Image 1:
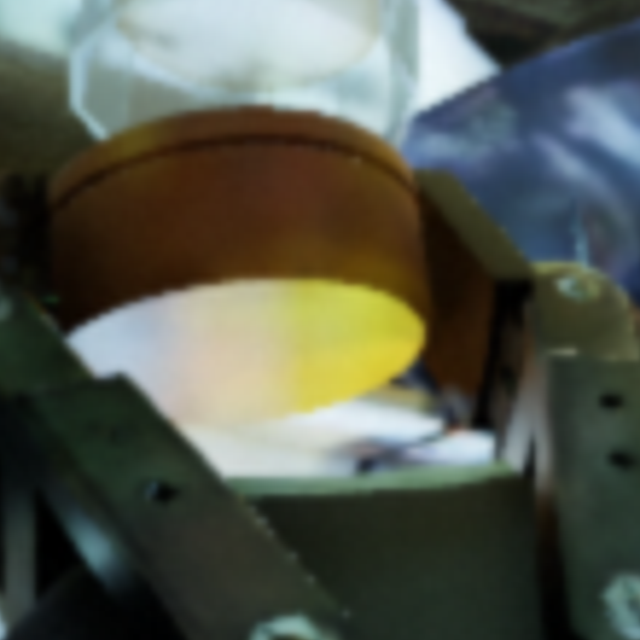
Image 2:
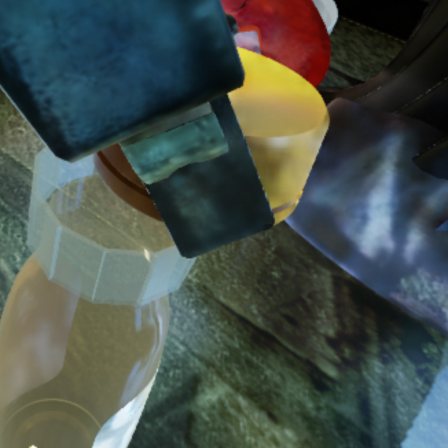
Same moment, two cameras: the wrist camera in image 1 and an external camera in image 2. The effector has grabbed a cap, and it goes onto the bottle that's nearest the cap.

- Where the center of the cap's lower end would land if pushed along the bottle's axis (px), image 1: [230, 164]
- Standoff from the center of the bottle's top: 7.8 mm
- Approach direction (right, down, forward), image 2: [-0.21, 0.64, 0.74]
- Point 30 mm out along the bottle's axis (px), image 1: [224, 302]
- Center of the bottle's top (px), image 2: [126, 183]
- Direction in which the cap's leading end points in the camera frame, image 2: [-0.17, 0.77, 0.62]

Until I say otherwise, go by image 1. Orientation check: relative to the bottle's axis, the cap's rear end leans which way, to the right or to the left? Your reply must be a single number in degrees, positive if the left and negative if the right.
-10
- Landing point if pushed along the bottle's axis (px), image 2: [186, 189]

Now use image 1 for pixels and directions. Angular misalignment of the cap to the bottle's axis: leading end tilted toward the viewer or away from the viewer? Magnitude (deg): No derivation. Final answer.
1° away
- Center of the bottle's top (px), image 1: [242, 102]

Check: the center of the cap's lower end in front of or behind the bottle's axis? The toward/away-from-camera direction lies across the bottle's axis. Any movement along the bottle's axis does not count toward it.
Behind

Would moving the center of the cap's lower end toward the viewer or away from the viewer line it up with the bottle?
Toward
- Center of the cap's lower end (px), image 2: [194, 167]
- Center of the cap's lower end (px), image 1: [225, 210]
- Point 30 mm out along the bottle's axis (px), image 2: [152, 84]

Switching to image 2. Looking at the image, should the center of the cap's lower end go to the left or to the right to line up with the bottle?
Left

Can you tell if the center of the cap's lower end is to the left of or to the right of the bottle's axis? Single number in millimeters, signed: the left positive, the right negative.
-15.1

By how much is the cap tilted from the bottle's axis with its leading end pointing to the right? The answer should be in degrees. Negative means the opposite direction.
4

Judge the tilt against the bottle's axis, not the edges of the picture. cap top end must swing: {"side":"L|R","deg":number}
{"side":"R","deg":4}
